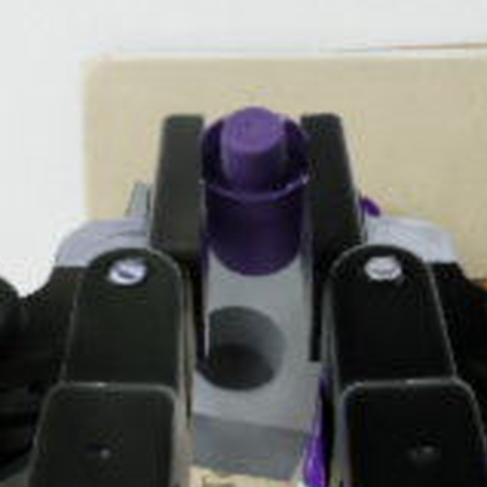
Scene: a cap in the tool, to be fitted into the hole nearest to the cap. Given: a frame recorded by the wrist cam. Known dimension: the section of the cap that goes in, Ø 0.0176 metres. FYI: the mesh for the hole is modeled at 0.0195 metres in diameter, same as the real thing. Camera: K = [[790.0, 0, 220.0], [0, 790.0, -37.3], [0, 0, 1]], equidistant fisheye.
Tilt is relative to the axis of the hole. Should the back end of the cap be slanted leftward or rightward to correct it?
It should be slanted rightward.
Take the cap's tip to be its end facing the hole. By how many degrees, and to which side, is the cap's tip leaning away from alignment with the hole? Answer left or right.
6.1 degrees, right
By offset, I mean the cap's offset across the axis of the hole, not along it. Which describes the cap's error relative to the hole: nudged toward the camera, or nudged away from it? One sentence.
It's nudged away from the camera.
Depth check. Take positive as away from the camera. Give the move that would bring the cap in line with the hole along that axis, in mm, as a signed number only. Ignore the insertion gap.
-5.6
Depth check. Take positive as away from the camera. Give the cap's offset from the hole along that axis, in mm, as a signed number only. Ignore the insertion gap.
+5.6
